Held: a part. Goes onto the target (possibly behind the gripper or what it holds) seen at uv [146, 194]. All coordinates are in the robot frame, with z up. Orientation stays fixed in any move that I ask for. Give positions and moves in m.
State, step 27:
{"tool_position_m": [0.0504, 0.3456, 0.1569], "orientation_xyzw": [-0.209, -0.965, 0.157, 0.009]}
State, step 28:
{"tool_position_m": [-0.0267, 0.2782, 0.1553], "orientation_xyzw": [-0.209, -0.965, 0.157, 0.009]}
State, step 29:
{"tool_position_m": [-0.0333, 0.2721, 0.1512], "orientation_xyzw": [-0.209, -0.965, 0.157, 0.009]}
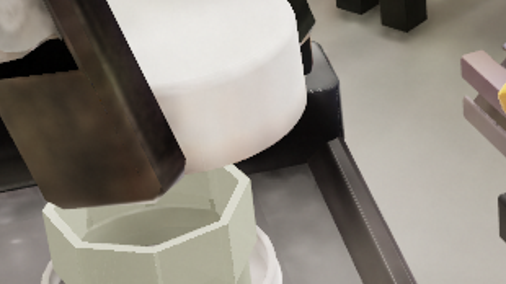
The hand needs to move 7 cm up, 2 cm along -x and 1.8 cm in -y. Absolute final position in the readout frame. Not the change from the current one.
[-0.0533, 0.2541, 0.2212]
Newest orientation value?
[-0.209, -0.965, 0.157, 0.009]
